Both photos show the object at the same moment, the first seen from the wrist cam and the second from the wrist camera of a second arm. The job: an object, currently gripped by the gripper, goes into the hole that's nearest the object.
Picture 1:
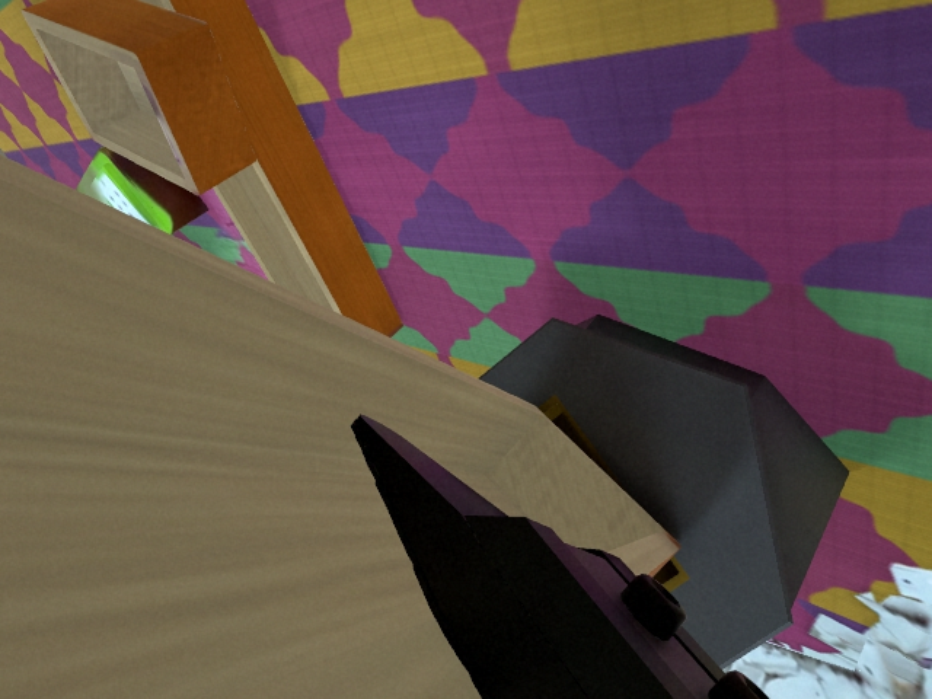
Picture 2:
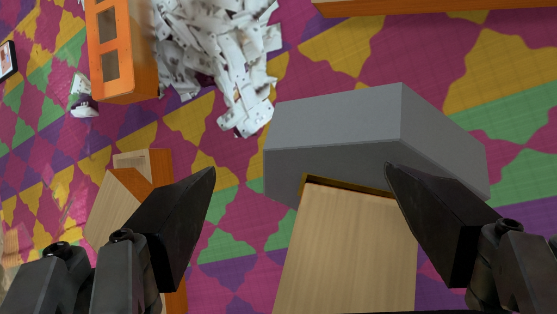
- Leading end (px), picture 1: (569, 507)
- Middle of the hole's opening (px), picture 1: (572, 512)
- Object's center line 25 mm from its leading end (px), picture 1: (552, 508)
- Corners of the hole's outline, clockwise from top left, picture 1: (482, 461), (556, 403), (679, 572), (589, 634)
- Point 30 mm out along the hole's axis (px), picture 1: (548, 510)
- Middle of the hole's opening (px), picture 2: (356, 197)
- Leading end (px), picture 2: (357, 202)
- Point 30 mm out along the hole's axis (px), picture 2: (351, 237)
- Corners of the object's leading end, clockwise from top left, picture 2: (305, 181), (419, 203), (406, 222), (308, 202)
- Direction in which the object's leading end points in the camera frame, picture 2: [0.26, -0.85, 0.45]
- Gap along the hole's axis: 4 mm
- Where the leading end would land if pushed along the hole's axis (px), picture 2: (357, 198)
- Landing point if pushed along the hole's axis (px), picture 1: (571, 507)
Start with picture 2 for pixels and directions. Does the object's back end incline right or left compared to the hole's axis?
Left
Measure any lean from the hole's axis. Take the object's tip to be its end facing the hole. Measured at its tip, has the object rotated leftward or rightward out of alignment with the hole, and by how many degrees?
Rightward, 3°
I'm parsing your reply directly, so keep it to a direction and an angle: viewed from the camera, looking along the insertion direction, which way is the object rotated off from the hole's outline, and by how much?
counterclockwise 10°
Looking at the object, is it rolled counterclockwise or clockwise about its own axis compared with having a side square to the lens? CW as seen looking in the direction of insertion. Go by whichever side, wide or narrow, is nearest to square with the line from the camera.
Clockwise
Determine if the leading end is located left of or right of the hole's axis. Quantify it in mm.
1 mm right
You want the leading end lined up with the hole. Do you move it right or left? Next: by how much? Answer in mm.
1 mm left
